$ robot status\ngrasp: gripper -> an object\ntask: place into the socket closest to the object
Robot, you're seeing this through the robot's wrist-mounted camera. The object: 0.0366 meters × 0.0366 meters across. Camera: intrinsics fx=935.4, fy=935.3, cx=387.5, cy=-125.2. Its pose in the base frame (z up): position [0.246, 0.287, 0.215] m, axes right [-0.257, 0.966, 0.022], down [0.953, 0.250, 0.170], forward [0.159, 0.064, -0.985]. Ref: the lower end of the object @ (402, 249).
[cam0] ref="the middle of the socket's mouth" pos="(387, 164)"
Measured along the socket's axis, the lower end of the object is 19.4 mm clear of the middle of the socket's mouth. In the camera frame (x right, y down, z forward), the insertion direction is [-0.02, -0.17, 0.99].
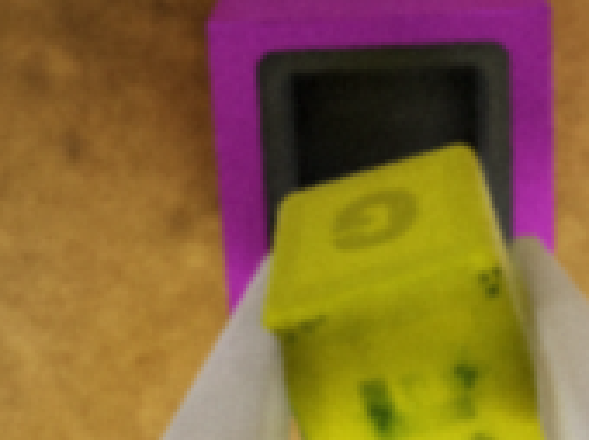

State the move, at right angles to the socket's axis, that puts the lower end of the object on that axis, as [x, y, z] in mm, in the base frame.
[-6.2, -4.0, 0.0]
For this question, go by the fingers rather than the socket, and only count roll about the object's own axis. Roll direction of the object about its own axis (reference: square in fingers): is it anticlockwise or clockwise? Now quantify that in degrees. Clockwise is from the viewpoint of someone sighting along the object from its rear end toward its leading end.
Anticlockwise, 14 degrees
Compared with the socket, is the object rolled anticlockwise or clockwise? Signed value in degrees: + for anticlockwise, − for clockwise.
15
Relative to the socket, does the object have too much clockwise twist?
No.
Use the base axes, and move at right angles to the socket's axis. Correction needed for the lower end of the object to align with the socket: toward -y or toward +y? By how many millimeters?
-y, 4 mm
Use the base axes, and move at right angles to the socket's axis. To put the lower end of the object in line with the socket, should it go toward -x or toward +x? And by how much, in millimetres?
-x, 6 mm
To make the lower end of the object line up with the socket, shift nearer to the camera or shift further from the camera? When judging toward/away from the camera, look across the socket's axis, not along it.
Nearer
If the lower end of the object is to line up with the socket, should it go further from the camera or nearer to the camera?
Nearer
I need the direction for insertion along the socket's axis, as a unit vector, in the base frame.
[0.00, 0.00, -1.00]
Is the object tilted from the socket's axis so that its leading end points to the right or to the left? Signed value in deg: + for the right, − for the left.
0
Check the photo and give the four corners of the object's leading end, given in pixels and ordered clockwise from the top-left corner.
(279, 193), (468, 136), (522, 304), (339, 358)
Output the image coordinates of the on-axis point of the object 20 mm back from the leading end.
(407, 322)
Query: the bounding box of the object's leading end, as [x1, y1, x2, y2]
[279, 136, 522, 358]
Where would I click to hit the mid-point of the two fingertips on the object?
(405, 291)
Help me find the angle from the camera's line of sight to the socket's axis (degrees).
27 degrees
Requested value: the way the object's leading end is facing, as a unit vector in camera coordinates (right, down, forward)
[-0.03, -0.20, 0.98]
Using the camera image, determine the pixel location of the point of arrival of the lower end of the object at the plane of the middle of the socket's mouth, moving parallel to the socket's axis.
(399, 196)
